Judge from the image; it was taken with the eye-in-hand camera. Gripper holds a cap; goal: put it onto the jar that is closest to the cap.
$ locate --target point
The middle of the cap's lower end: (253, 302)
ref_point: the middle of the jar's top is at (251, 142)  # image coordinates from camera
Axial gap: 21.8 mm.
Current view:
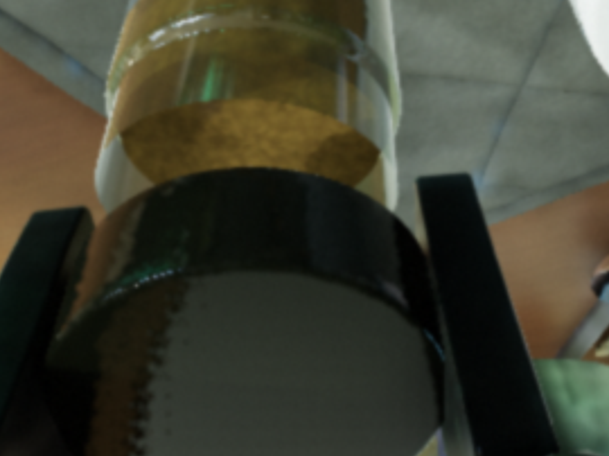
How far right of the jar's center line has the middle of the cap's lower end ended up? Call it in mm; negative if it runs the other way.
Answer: 2
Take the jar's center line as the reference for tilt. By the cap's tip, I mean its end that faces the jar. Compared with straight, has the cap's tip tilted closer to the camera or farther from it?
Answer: Farther from the camera.
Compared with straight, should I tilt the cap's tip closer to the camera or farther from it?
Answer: Closer to the camera.
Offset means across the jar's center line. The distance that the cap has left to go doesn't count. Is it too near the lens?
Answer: No
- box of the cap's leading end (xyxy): [70, 165, 431, 409]
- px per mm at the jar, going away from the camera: 4.3
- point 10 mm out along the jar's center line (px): (247, 204)
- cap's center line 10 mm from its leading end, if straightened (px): (248, 388)
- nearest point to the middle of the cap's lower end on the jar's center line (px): (240, 289)
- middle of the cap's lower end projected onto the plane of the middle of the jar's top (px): (262, 156)
